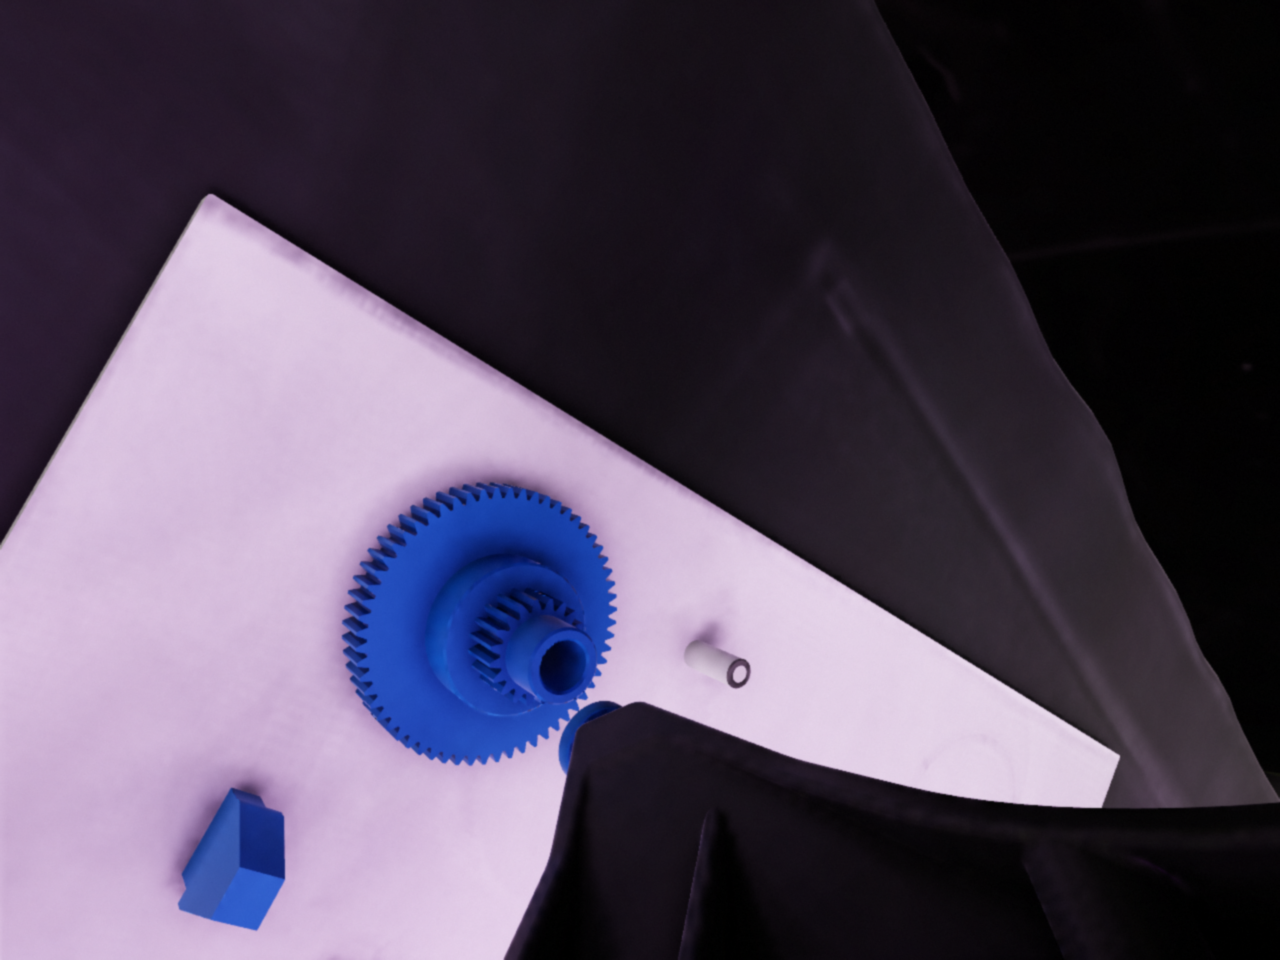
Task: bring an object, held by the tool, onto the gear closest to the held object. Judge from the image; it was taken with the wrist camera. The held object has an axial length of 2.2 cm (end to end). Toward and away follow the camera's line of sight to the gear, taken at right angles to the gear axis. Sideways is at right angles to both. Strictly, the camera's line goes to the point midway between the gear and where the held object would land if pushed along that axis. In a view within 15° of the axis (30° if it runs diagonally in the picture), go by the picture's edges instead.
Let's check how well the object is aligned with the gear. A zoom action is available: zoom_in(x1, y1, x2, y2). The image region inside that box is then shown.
zoom_in(410, 570, 720, 880)
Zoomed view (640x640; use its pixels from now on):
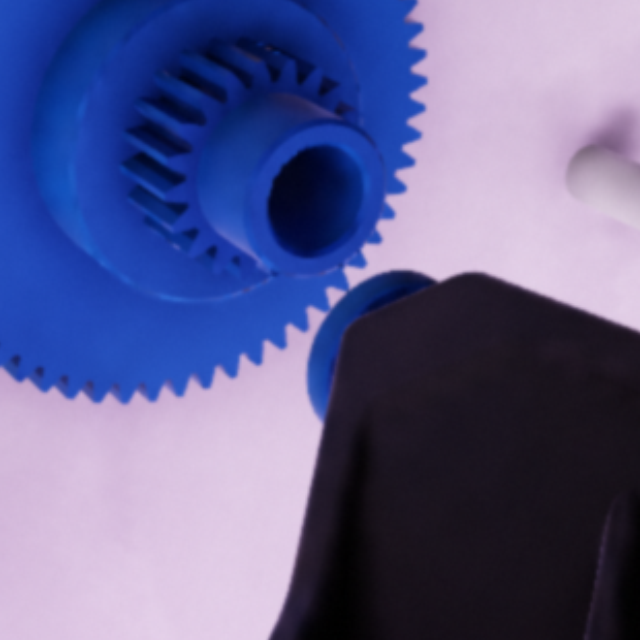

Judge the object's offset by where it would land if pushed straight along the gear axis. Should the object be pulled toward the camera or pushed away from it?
pushed
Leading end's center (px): [382, 354]
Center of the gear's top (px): [319, 199]
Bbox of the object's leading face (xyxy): [303, 268, 457, 440]
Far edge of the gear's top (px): [375, 236]
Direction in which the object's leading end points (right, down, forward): [-0.54, -0.14, 0.83]
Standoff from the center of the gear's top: 23 mm
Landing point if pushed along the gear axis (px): [251, 264]
